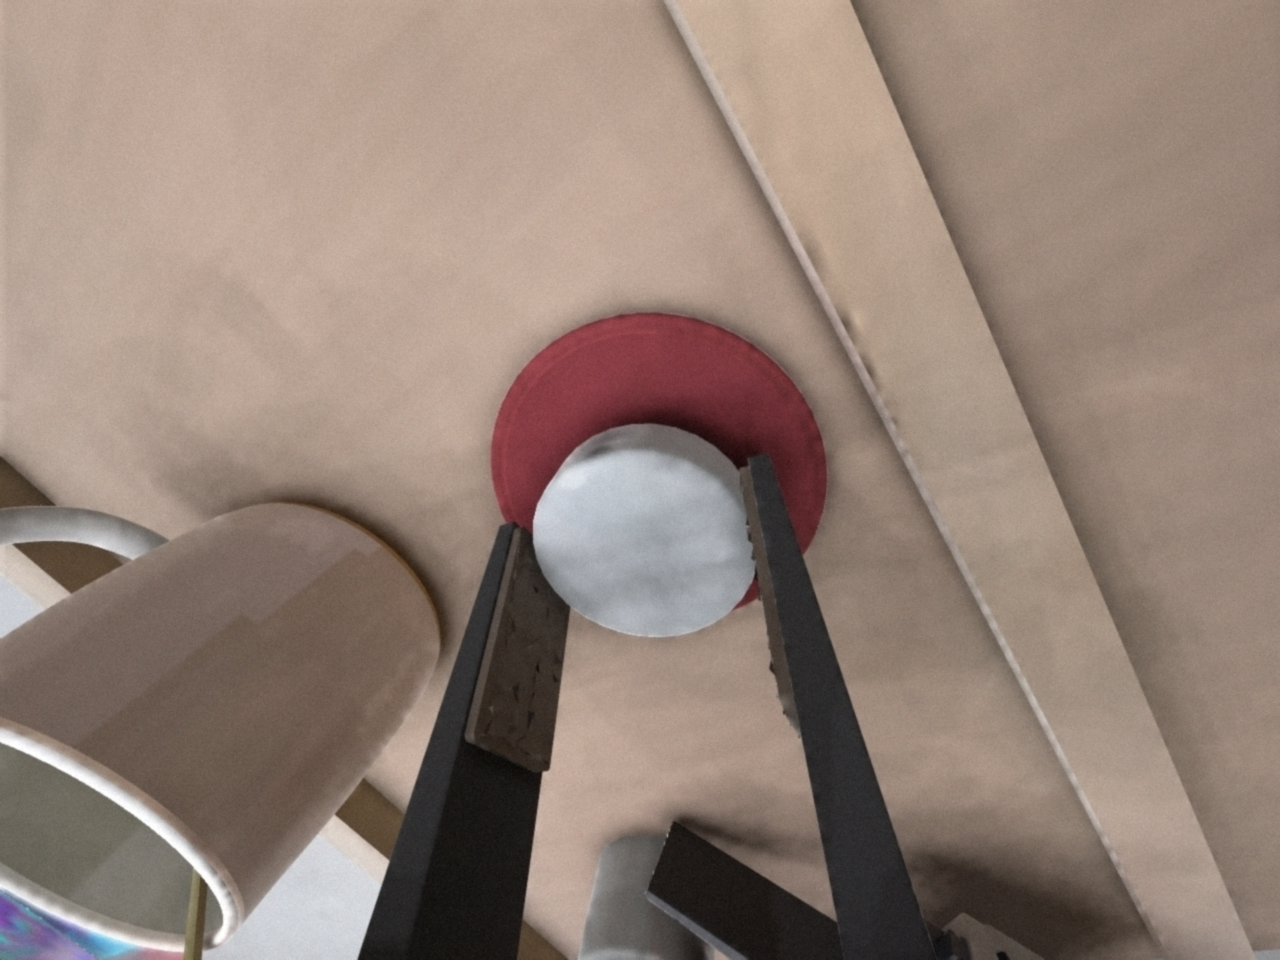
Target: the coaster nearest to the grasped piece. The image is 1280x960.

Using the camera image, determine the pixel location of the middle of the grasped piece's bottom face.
[650, 517]

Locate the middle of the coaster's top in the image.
[649, 490]

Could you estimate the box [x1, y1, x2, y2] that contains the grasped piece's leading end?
[552, 422, 754, 595]

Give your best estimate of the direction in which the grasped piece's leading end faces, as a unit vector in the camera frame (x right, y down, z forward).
[0.15, -0.46, 0.87]

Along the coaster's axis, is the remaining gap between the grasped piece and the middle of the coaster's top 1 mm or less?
No

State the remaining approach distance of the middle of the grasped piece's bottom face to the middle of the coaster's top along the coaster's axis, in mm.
11.3 mm

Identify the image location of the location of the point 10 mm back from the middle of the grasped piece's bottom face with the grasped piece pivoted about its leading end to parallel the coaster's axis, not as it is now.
[644, 538]

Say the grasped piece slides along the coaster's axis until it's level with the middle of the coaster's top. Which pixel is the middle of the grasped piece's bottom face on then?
[656, 496]

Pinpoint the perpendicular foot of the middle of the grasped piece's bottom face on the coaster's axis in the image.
[643, 510]

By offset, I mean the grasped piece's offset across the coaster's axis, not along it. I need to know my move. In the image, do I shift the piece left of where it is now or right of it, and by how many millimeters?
Left of it, 2.2 mm

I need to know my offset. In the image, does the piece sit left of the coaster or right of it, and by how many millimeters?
Right of it, 2.2 mm

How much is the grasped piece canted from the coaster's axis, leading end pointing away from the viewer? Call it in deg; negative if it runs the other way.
-3

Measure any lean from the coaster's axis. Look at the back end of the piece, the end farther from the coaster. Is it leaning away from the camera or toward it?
Away

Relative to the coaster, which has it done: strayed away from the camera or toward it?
away

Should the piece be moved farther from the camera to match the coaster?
No
